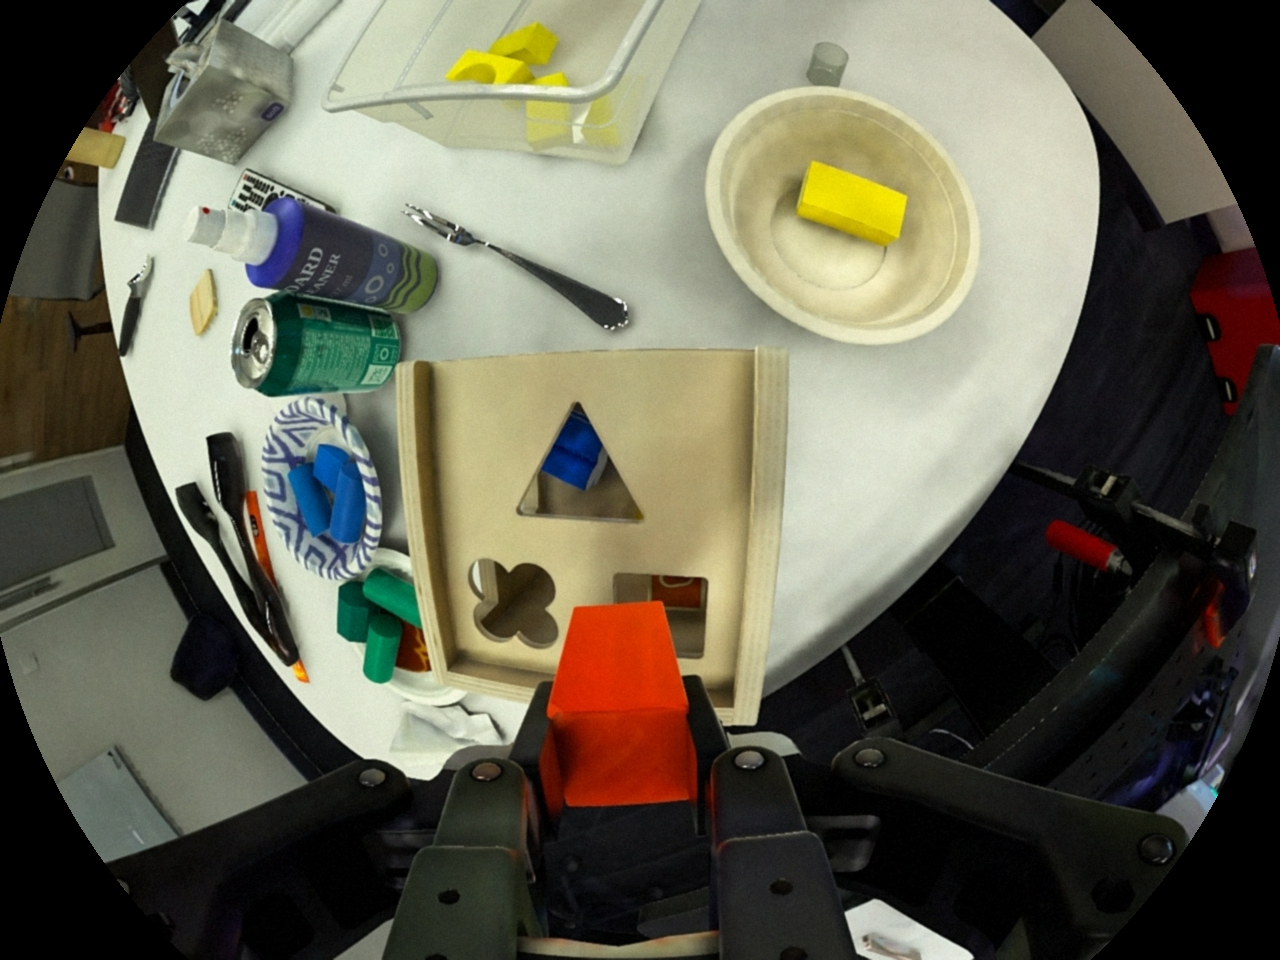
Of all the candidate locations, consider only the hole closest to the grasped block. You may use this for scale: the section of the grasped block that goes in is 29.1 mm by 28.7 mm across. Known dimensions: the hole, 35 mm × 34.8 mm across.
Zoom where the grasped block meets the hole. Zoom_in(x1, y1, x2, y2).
zoom_in(430, 480, 800, 850)
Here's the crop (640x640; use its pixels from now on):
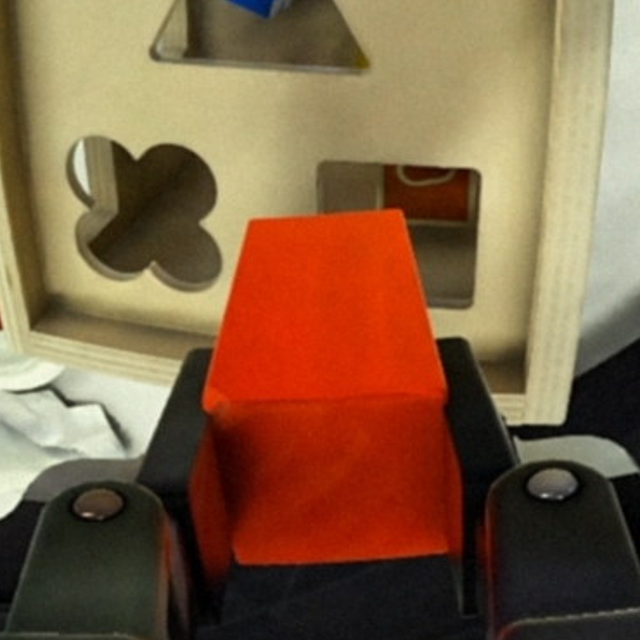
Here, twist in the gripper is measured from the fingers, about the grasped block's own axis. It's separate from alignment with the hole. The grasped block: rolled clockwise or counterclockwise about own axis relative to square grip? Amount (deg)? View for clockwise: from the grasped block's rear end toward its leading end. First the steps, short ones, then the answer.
Across its leading end, its midline runs from (256, 286) to (406, 274)
Square in the fingers, that would run from (256, 284) to (406, 276)
So it's rolled about 1° counterclockwise
Answer: 1° counterclockwise
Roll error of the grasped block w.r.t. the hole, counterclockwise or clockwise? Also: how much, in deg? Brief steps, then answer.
Across its leading end, its midline runs from (256, 286) to (406, 274)
Matched to the hole, that would run from (256, 281) to (406, 280)
So it's rolled about 5° counterclockwise
Answer: 5° counterclockwise
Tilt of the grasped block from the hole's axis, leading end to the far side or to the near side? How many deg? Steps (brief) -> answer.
Leading end at (331, 281)
50 mm back along its center line: (335, 441)
If it were straight, that would be at (260, 459)
The difference has a component of 33.1 px to the near side
At about 4.9 px/mm, that's 33.1 / 4.9 = 6.8 mm
Its rear end leans asin(6.8 / 50) = 8° that way, so its leading end points to the far side
Answer: 8° to the far side
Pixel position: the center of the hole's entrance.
(397, 238)
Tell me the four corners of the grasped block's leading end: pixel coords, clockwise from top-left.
(247, 217), (401, 205), (410, 338), (265, 349)
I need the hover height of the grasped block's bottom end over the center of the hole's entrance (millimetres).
23.8
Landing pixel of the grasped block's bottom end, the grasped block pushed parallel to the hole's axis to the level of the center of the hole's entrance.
(352, 225)
